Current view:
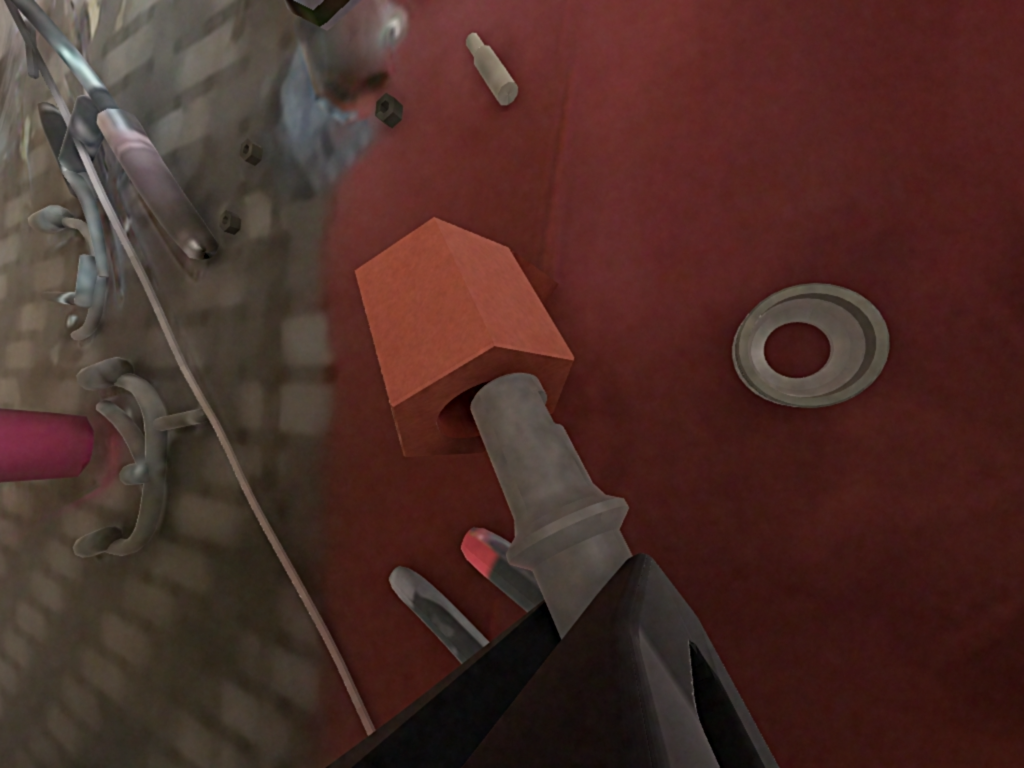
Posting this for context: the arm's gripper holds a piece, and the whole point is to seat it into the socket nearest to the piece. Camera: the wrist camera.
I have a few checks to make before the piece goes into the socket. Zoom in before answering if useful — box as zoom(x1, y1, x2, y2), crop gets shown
zoom(330, 240, 700, 610)
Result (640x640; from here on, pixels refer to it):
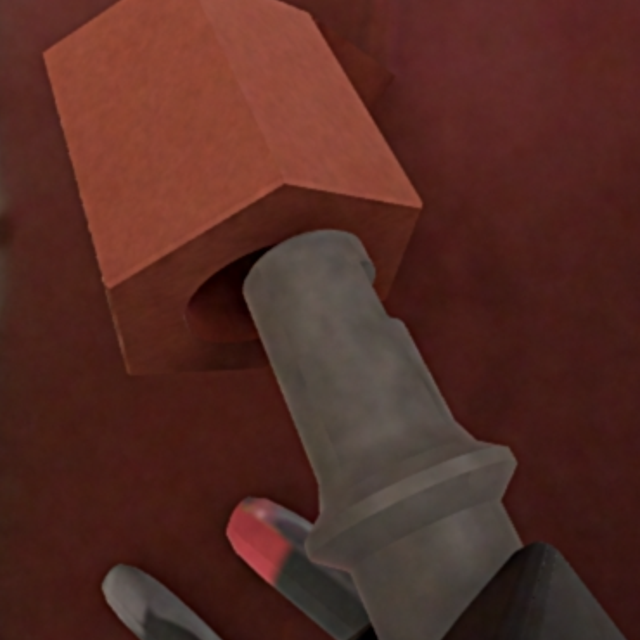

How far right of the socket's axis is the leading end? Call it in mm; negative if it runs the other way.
+5.2

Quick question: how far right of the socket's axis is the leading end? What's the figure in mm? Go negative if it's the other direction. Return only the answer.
+5.2

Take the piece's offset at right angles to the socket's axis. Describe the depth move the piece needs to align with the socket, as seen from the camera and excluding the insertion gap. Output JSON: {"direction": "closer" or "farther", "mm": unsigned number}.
{"direction": "farther", "mm": 7.8}

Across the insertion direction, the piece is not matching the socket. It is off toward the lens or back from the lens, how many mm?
Toward the lens, 7.8 mm.
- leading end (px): (301, 265)
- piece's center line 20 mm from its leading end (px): (365, 405)
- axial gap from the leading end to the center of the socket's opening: 1.9 mm
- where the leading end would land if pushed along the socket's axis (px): (295, 253)
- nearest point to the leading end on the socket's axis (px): (275, 306)
